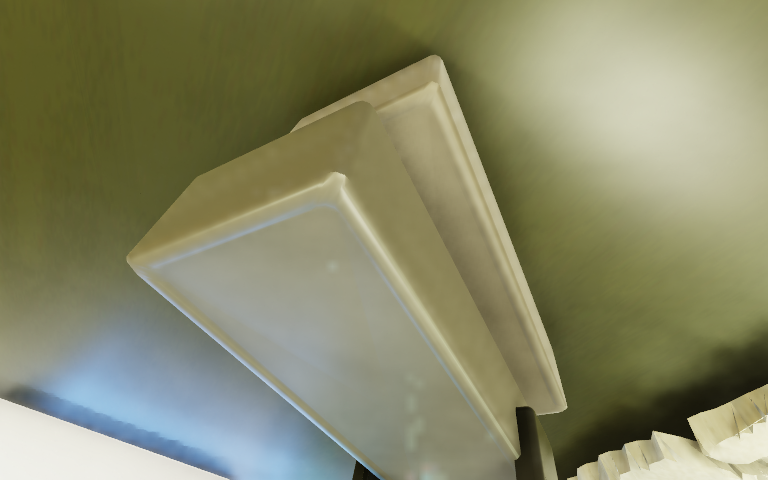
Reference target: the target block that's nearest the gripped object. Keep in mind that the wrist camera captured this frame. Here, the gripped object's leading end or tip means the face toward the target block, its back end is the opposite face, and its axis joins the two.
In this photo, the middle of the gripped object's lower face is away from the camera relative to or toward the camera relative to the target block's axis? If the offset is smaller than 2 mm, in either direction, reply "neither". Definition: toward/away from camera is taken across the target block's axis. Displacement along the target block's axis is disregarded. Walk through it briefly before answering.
Leading end at [402, 324], target block at [445, 310]
Gap along the axis ≈ 7.5 mm
Pushed straight on, it lands at [404, 306]
Its miss has a component of 1.1 px toward the camera
Scale that way ≈ 2.29 px/mm
Offset = 1.1 / 2.29 = 0.5 mm
Final answer: neither
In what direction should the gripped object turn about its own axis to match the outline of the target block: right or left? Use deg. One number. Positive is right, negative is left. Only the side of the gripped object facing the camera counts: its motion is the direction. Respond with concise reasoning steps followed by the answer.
Across its leading end, its midline runs from [336, 339] to [478, 307]
Matched to the target block, that would run from [336, 339] to [478, 307]
So it's rolled about 0°
Final answer: 0
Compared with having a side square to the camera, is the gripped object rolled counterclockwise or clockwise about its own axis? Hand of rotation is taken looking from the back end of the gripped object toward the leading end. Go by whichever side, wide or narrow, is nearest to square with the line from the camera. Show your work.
Across its leading end, its midline runs from [336, 339] to [478, 307]
Square to the camera, that would run from [325, 317] to [481, 332]
So it's rolled about 28° counterclockwise
Final answer: counterclockwise
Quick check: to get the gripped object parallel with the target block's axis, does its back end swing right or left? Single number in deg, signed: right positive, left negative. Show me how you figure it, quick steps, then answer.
Leading end at [402, 324]
20 mm back along its center line: [396, 388]
If it were straight, that would be at [395, 385]
The difference has a component of 1.3 px right
At about 3.93 px/mm, that's 1.3 / 3.93 = 0.3 mm
Its back end leans asin(0.3 / 20) = 1° that way, so its leading end points left
Final answer: -1
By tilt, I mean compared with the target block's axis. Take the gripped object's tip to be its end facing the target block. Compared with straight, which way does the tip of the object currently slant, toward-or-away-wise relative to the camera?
Toward the camera
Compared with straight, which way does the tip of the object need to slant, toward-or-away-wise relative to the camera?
Away from the camera
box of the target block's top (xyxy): [262, 78, 570, 428]
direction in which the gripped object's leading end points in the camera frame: [0.11, -0.65, 0.76]
